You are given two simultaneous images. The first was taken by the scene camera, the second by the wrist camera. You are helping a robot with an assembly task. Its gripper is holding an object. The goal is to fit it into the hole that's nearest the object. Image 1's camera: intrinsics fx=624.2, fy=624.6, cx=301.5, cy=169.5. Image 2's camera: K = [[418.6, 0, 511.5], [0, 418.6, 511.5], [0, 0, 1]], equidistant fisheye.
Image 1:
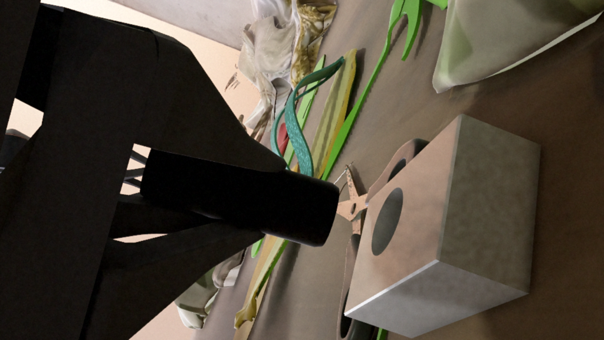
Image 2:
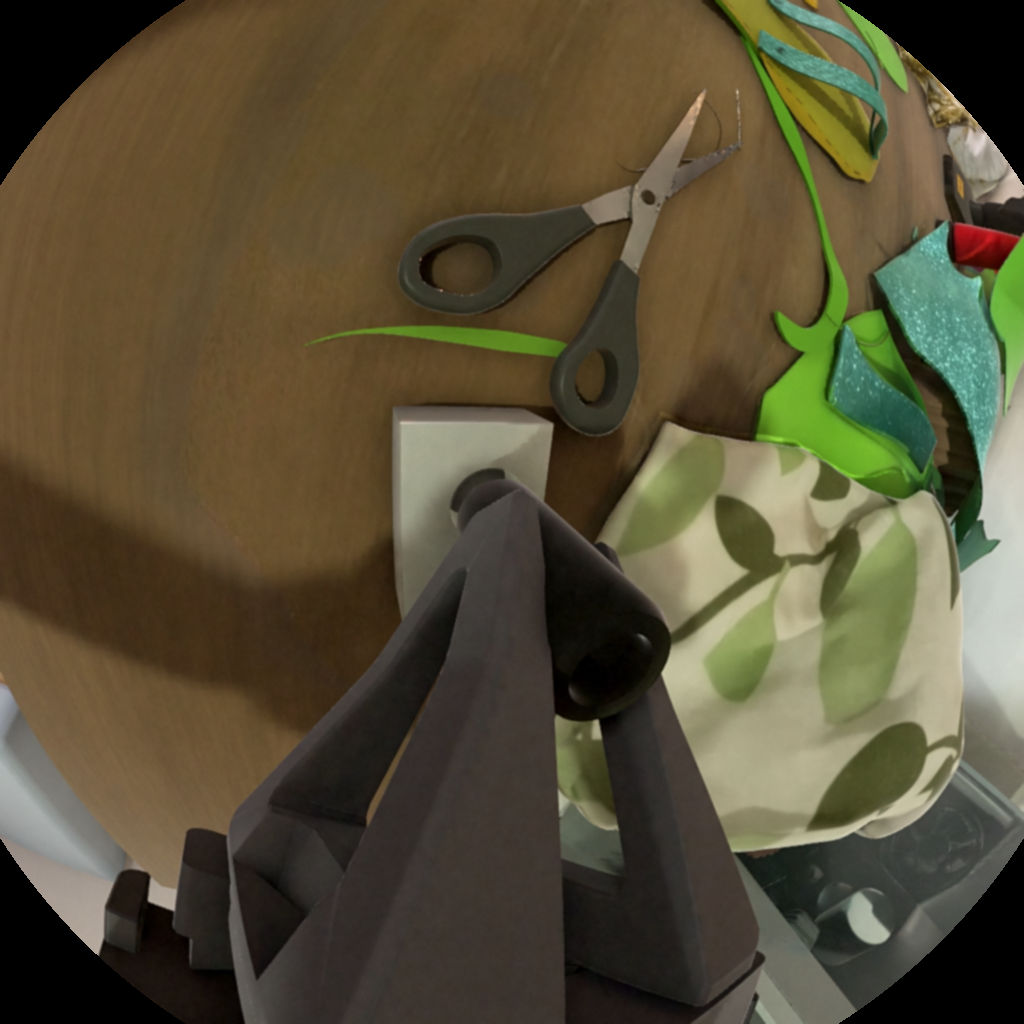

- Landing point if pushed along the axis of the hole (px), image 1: (379, 235)
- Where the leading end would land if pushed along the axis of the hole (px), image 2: (478, 492)
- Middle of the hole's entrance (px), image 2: (488, 505)
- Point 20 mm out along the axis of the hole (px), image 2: (513, 538)

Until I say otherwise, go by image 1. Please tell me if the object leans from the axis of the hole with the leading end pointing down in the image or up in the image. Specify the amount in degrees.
4° up
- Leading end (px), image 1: (329, 216)
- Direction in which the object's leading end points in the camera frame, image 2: [-0.30, -0.34, 0.89]

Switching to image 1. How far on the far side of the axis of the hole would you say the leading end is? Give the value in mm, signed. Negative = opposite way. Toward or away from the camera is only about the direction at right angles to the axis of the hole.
2.2

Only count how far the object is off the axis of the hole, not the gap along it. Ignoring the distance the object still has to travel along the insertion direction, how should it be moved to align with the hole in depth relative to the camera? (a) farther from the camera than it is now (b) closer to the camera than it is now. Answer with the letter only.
b
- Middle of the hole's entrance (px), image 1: (386, 221)
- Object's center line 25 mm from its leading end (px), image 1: (248, 193)
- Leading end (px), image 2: (496, 517)

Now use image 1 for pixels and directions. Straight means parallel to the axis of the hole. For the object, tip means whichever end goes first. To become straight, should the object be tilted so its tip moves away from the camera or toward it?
It should be tilted so its tip moves away from the camera.

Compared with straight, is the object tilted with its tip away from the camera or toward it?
It's tilted with its tip toward the camera.
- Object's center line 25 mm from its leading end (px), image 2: (533, 567)

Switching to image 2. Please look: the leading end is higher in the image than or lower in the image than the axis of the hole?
Higher

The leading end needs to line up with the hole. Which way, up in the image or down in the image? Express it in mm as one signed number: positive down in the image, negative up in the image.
4.2
